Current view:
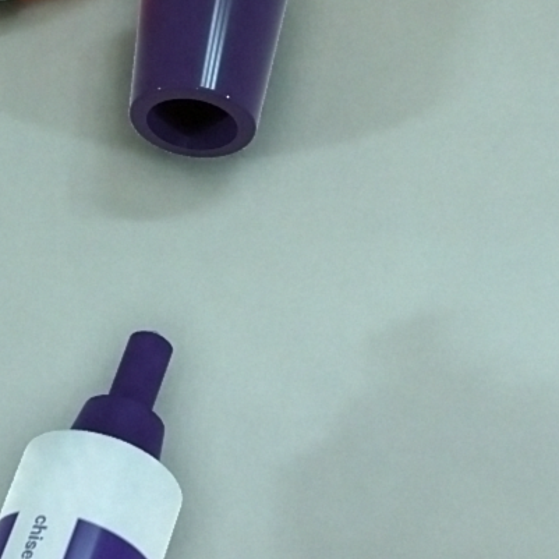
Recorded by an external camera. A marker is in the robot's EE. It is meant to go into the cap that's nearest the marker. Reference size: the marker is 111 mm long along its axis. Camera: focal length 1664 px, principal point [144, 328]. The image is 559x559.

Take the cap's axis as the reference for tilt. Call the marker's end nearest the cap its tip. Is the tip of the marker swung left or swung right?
It's swung right.
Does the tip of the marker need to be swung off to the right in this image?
No.
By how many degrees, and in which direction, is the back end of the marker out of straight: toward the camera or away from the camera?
9.2°, toward the camera
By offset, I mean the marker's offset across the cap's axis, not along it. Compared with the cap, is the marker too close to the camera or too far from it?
Too close
